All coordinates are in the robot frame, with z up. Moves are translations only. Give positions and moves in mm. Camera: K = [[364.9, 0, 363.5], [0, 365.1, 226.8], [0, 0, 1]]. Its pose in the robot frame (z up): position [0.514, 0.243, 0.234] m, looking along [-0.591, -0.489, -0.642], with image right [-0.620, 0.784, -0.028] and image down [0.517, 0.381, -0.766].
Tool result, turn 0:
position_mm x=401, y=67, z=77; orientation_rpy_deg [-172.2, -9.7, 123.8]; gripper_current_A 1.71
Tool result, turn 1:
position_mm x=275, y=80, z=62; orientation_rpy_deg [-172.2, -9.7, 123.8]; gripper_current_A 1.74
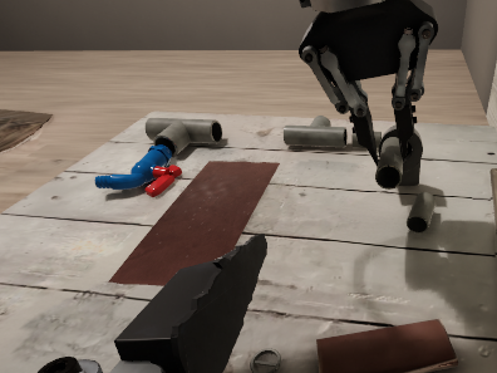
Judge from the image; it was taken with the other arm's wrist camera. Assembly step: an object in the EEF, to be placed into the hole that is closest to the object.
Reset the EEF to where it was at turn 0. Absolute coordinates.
x=401, y=67, z=77
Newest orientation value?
[-172.2, -9.7, 123.8]
